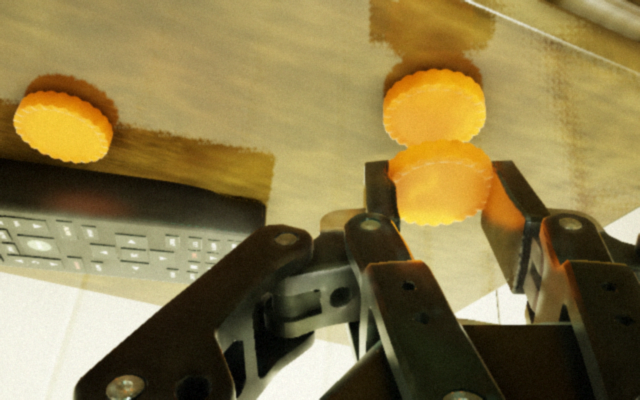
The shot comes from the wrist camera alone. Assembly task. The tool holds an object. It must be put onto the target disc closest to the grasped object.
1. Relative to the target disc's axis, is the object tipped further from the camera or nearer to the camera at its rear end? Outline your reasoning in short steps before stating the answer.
Leading end at (436, 176)
10 mm back along its center line: (440, 203)
If it were straight, that would be at (437, 204)
The difference has a component of 1.3 px nearer to the camera
At about 1.93 px/mm, that's 1.3 / 1.93 = 0.7 mm
Its rear end leans asin(0.7 / 10) = 4° that way, so its leading end points further from the camera
=> nearer

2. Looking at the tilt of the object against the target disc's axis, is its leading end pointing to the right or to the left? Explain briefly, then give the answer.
Leading end at (436, 176)
10 mm back along its center line: (440, 203)
If it were straight, that would be at (437, 204)
The difference has a component of 2.7 px to the right
At about 3.62 px/mm, that's 2.7 / 3.62 = 0.7 mm
Its rear end leans asin(0.7 / 10) = 4° that way, so its leading end points to the left
=> left

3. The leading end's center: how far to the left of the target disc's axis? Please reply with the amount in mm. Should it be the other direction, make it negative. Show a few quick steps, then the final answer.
Leading end at (436, 176), target disc at (433, 120)
Gap along the axis ≈ 22.7 mm
Pushed straight on, it lands at (433, 117)
Its miss has a component of 0.1 px to the left
Scale that way ≈ 3.25 px/mm
Offset = 0.1 / 3.25 = 0.0 mm
=> 0.0

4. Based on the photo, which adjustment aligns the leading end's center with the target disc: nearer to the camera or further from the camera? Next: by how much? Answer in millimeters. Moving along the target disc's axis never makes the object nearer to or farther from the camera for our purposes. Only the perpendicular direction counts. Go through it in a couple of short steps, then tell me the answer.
Leading end at (436, 176), target disc at (433, 120)
Gap along the axis ≈ 22.7 mm
Pushed straight on, it lands at (433, 117)
Its miss has a component of 3.7 px nearer to the camera
Scale that way ≈ 2.11 px/mm
Offset = 3.7 / 2.11 = 1.8 mm
=> 1.8 mm further

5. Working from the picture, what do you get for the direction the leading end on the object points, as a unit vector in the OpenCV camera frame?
[0.01, -0.79, 0.61]

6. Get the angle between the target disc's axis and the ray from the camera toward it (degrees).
49

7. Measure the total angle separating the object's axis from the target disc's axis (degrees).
6
